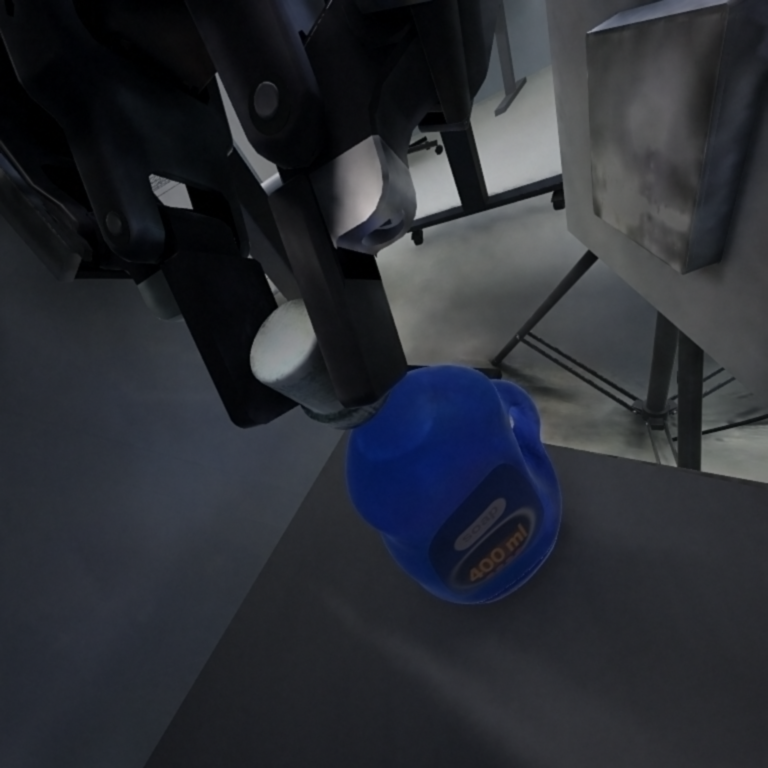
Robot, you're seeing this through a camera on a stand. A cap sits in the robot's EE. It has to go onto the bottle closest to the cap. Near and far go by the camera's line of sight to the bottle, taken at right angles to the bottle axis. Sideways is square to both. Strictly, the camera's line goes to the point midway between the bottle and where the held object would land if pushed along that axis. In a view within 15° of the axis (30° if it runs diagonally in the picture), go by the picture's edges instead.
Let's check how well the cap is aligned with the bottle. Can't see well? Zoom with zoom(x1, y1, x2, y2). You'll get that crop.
zoom(220, 270, 440, 490)
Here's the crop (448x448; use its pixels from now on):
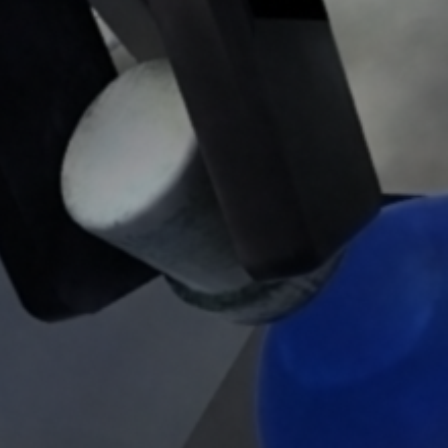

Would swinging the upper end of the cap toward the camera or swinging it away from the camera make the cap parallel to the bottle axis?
away

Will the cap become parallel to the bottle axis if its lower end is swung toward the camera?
yes

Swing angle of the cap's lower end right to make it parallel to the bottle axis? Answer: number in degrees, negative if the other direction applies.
-11.1

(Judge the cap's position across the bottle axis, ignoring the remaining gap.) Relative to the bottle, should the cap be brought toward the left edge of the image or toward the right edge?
It should be brought toward the right edge.

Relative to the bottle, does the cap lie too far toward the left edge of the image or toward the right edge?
It lies too far toward the left edge.

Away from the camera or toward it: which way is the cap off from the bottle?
away
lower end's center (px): [270, 231]
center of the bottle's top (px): [363, 256]
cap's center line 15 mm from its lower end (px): [193, 181]
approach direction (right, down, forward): [0.46, 0.63, 0.62]
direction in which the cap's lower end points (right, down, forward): [0.49, 0.37, 0.79]
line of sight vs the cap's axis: 42.5°
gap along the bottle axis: 8.6 mm
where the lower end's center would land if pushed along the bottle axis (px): [302, 270]
